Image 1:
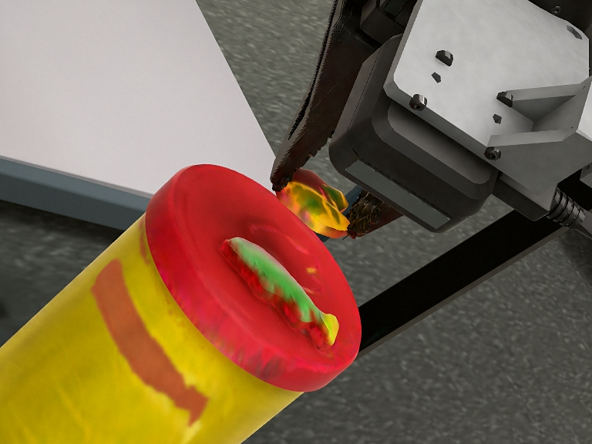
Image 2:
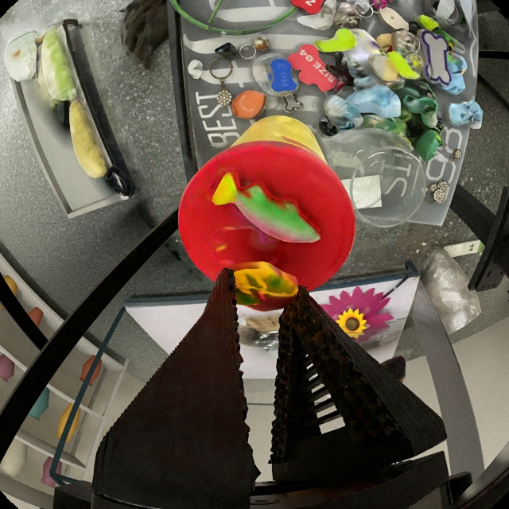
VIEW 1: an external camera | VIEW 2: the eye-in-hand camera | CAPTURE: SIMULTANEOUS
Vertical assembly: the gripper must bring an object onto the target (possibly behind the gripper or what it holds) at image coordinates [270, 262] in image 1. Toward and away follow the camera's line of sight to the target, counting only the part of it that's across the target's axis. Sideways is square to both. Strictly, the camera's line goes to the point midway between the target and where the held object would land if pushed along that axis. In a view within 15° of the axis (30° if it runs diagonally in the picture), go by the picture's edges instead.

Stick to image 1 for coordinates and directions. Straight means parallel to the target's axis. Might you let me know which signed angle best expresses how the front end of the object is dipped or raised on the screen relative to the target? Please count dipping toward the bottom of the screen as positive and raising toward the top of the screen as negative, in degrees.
+3°
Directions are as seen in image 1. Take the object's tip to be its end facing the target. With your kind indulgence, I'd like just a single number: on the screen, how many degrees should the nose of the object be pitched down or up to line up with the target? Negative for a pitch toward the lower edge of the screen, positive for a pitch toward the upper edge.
+3°
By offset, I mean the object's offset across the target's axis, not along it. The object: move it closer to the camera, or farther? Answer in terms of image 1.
Closer
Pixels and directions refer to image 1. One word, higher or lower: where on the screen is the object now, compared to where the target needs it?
higher
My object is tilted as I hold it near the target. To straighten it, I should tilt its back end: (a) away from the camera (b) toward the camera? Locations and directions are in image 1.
a
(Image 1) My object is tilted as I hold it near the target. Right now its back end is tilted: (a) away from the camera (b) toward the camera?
b
